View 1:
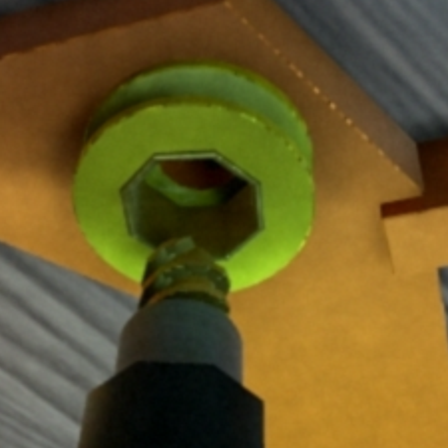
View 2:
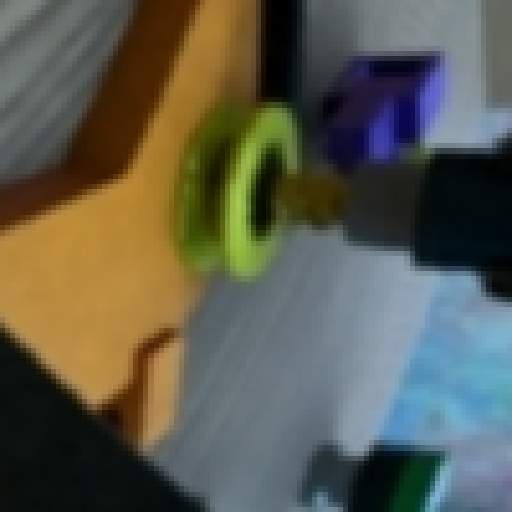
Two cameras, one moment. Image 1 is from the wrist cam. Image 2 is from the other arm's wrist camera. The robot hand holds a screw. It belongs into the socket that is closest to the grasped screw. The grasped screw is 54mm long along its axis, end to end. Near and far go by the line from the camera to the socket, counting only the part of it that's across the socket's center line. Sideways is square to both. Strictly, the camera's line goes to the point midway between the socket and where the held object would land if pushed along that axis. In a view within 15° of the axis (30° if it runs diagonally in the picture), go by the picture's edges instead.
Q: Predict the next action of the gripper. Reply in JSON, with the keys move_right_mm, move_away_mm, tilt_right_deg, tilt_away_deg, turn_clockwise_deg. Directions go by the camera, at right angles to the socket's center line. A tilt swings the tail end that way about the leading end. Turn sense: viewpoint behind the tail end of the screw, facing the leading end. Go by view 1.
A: {"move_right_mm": -0.1, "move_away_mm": -6.2, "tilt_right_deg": -1, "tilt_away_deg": 1, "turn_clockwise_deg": 0}
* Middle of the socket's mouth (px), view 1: (192, 211)
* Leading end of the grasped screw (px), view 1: (187, 265)
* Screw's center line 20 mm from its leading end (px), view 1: (179, 370)
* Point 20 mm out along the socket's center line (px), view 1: (182, 311)
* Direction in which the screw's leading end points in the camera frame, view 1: [0.03, -0.70, 0.71]
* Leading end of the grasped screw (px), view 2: (280, 192)
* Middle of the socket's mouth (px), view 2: (268, 192)
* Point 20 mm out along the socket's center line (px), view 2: (367, 201)
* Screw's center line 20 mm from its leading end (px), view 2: (384, 203)
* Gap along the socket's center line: 4.6 mm
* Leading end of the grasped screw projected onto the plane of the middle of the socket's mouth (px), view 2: (257, 190)
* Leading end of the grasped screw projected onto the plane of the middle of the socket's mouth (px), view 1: (189, 244)
